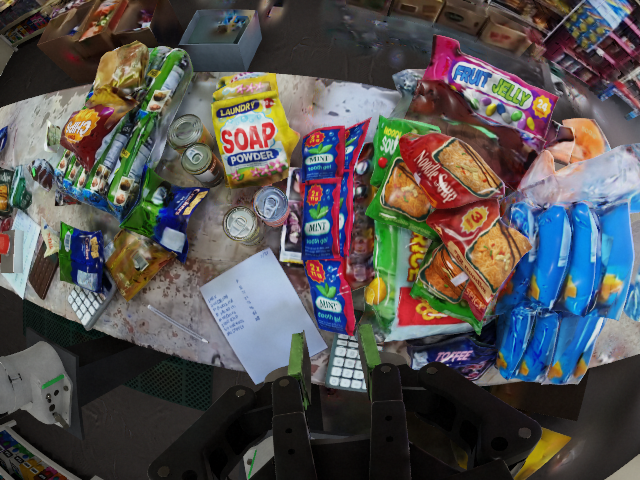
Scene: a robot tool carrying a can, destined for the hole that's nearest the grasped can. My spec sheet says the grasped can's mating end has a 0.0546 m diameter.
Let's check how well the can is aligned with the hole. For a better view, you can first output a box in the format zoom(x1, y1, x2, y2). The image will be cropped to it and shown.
zoom(0, 190, 100, 290)
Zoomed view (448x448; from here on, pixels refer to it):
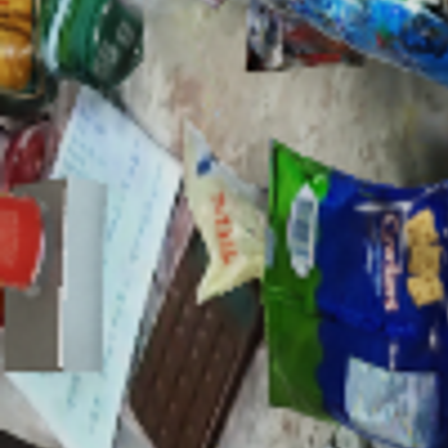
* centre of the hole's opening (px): (34, 248)
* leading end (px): (26, 243)
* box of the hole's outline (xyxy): [14, 200, 54, 296]
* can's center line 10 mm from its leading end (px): (14, 241)
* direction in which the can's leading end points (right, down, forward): [-0.01, 0.10, 0.99]
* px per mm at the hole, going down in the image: 1.7
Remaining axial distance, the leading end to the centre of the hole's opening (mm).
Can't tell exactly at this size: roughly 0 to 76 mm. A closer look would settle it.
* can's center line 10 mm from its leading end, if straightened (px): (14, 241)
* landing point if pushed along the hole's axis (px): (33, 244)
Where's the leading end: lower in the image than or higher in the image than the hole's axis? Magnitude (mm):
Can't tell exactly from this view: probably between 10.0 mm higher and 1.0 mm lower. I'd look again from closer, or from another side.
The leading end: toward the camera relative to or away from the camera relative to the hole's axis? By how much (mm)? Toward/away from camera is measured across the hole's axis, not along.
Unclear from this view: somewhere between 18.0 mm toward and 9.0 mm away. A closer look or another angle would help.
